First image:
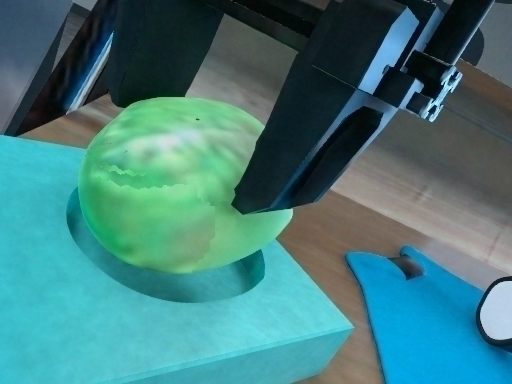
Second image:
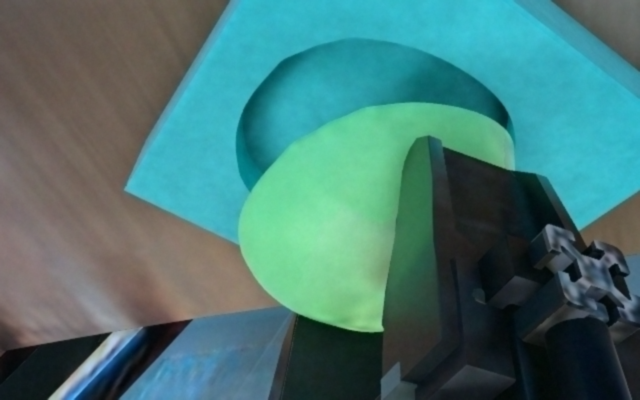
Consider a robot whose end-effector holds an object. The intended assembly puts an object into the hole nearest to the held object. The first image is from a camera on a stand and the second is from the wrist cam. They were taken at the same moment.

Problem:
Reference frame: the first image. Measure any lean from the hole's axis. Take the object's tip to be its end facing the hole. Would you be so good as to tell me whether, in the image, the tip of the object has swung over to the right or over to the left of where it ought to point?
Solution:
It has swung 15° over to the right.

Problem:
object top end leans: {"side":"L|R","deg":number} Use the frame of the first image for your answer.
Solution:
{"side":"L","deg":15}

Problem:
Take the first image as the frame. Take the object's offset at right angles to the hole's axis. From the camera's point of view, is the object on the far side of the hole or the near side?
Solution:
The near side

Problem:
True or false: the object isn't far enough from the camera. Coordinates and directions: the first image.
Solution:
True

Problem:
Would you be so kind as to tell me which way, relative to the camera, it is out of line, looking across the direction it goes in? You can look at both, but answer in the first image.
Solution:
Toward the camera

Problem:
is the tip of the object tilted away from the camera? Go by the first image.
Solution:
yes
